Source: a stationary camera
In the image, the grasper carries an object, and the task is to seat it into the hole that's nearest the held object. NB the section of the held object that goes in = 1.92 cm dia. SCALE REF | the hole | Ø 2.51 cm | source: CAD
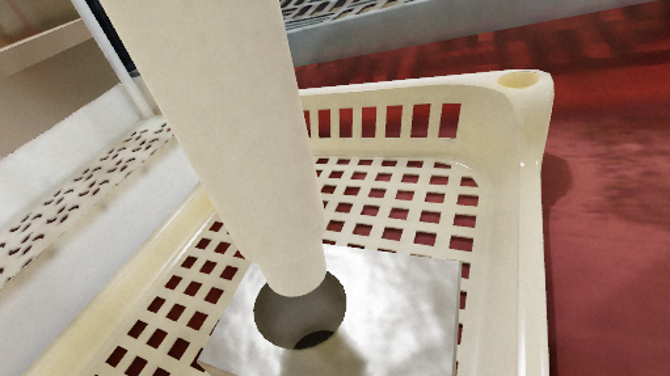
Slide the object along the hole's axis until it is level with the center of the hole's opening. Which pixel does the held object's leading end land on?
(306, 298)

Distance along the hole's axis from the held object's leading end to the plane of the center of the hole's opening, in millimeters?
12 mm

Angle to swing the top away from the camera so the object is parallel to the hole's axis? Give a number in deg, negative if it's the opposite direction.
1.2

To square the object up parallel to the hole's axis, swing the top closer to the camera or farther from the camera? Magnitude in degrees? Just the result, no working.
1.2° farther

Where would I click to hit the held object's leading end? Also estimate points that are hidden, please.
(295, 269)

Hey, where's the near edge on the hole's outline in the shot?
(314, 346)

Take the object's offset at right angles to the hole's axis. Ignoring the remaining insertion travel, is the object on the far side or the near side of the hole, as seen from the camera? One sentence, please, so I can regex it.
It is on the far side.

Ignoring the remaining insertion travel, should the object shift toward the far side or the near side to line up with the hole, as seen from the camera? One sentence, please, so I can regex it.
It should shift toward the near side.

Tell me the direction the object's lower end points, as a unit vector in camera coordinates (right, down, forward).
[0.28, 0.67, 0.69]

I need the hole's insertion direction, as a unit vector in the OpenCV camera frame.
[0.27, 0.68, 0.68]
